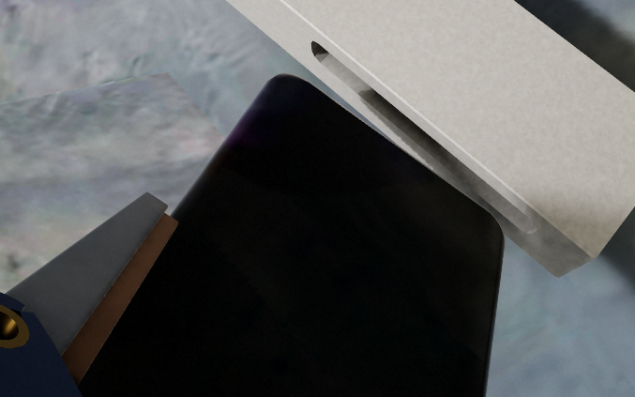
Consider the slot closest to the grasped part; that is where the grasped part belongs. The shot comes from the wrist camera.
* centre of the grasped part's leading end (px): (391, 153)
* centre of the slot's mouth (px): (418, 135)
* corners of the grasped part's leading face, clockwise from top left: (295, 68), (499, 214), (479, 232), (279, 89)
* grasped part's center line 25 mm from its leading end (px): (370, 209)
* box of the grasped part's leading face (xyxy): [279, 68, 499, 232]
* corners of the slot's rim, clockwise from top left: (310, 36), (539, 226), (528, 236), (312, 56)
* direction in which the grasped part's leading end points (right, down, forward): [0.20, -0.49, 0.85]
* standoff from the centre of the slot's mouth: 9 mm
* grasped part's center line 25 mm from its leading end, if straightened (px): (329, 220)
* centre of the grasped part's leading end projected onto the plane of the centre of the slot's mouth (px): (411, 130)
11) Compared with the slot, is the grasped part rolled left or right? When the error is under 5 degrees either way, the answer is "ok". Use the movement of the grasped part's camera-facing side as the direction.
right
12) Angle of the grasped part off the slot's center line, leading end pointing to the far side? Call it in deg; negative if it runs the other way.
41
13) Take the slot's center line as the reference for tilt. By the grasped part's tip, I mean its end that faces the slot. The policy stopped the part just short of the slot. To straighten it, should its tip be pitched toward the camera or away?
Its tip should be pitched toward the camera.
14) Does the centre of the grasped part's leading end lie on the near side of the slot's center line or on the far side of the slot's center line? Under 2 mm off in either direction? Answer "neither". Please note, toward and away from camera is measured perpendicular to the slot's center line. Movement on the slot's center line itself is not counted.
neither
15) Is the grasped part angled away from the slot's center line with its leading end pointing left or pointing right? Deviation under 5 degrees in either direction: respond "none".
left
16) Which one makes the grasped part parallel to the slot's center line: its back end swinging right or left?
left
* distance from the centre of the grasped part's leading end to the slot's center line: 3 mm
